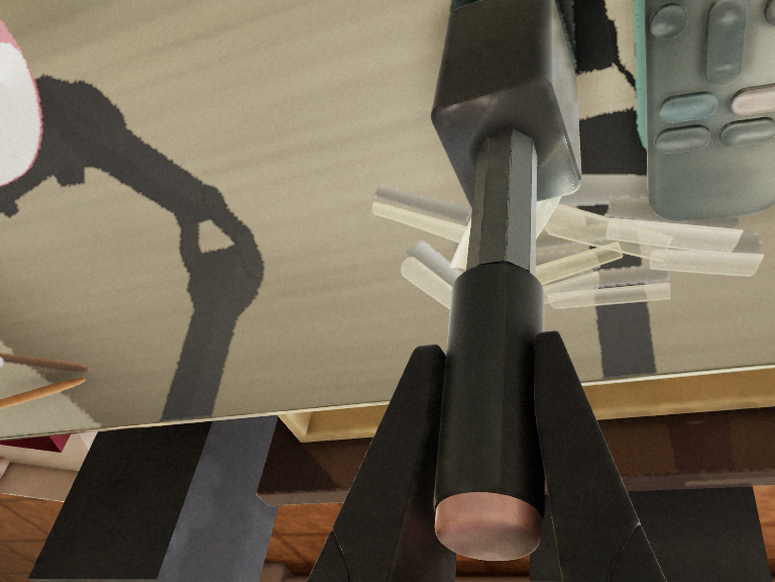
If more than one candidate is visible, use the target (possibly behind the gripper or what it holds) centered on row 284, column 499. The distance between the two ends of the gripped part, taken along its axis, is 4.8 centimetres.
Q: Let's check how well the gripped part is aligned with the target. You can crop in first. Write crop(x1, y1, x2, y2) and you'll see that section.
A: crop(330, 190, 680, 540)
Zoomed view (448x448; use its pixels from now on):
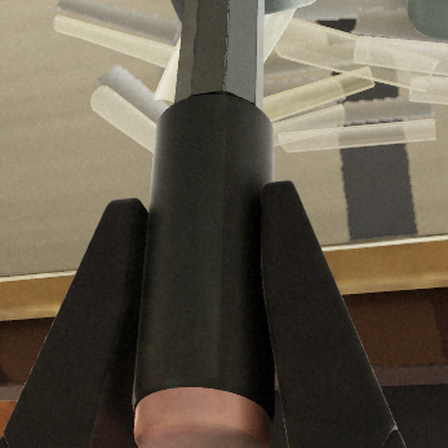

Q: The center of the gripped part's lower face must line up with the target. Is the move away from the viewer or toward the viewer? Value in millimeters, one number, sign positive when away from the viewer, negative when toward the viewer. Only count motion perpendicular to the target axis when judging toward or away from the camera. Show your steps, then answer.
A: Leading end at (214, 134), target at (217, 121)
Gap along the axis ≈ 0.6 mm
Pushed straight on, it lands at (214, 131)
Its miss has a component of 10.4 px away from the viewer
Scale that way ≈ 4.64 px/mm
Offset = 10.4 / 4.64 = 2.2 mm
=> -2.2

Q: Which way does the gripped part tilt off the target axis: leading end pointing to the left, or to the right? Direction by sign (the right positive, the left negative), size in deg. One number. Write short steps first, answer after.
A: Leading end at (214, 134)
30 mm back along its center line: (206, 316)
If it were straight, that would be at (203, 314)
The difference has a component of 3.1 px to the right
At about 8.13 px/mm, that's 3.1 / 8.13 = 0.4 mm
Its back end leans asin(0.4 / 30) = 1° that way, so its leading end points to the left
=> -1
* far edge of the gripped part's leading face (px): (211, 171)
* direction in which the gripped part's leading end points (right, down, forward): [0.13, -0.75, 0.65]
